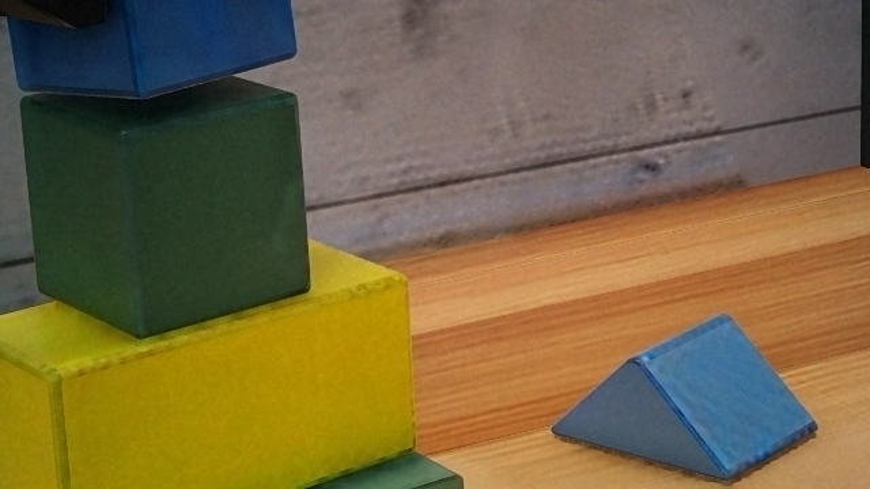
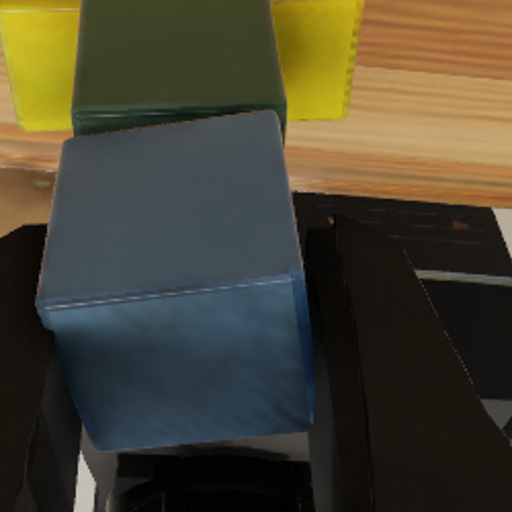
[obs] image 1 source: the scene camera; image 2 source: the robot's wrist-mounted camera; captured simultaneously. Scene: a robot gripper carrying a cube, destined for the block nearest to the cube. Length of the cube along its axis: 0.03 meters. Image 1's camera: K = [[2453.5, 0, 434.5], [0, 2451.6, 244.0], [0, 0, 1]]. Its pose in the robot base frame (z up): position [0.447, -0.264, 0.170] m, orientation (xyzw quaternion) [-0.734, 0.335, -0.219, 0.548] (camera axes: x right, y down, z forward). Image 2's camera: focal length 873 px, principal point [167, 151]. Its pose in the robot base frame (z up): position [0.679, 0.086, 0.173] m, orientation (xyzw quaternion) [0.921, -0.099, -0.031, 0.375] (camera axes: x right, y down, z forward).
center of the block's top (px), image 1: [157, 93]
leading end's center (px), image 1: [158, 75]
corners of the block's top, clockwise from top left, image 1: [14, 95], [189, 59], [301, 92], [120, 132]
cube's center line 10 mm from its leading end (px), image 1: [148, 5]
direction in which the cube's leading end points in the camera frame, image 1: [0.12, 0.96, 0.23]
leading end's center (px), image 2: [184, 201]
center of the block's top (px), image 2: [182, 185]
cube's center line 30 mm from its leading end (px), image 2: [187, 375]
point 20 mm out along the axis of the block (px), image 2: [186, 299]
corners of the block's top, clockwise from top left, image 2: [67, 112], [290, 103], [279, 247], [90, 254]
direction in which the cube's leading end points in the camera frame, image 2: [0.01, -0.62, 0.78]
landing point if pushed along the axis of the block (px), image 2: [184, 187]
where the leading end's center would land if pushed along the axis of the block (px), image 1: [160, 93]

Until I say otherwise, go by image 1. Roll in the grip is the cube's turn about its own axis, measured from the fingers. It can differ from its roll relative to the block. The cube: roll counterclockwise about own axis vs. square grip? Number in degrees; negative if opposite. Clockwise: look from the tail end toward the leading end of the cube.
+7.5

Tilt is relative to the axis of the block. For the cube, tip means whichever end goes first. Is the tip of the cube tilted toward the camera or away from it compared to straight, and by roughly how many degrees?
Toward the camera, 4.5°

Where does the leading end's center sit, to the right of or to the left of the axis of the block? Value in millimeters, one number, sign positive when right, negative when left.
+0.4

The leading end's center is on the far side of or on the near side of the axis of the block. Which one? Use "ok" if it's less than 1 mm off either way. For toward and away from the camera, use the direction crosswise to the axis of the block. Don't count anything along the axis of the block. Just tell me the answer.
ok

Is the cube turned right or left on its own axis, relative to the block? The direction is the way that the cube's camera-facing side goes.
right

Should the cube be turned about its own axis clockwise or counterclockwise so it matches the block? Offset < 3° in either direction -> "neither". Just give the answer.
clockwise
